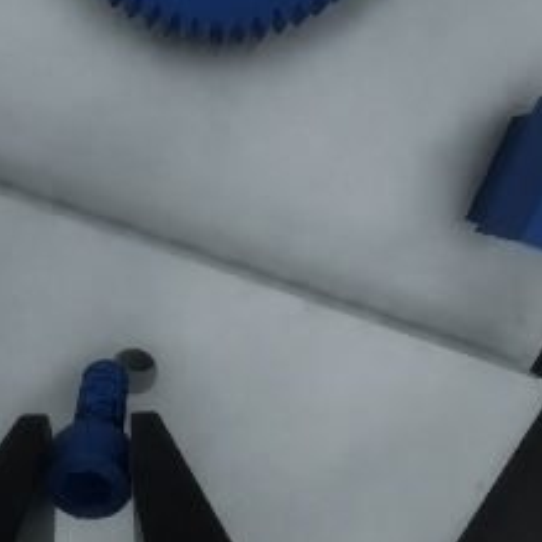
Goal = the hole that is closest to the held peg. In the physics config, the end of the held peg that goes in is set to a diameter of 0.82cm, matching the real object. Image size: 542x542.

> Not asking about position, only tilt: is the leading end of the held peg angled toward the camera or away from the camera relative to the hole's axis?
toward

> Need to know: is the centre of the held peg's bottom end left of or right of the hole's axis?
left

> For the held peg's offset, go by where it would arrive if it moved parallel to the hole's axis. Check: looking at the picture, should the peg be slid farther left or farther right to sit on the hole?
Farther right
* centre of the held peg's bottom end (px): (106, 377)
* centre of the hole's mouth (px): (133, 372)
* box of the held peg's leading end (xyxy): [83, 357, 129, 396]
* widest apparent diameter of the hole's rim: 47 px
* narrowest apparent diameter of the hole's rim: 45 px
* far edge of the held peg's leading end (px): (100, 395)
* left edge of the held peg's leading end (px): (83, 371)
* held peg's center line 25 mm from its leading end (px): (91, 471)
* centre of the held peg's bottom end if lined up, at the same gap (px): (130, 385)
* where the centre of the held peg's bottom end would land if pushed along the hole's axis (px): (110, 364)
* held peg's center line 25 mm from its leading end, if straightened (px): (86, 433)
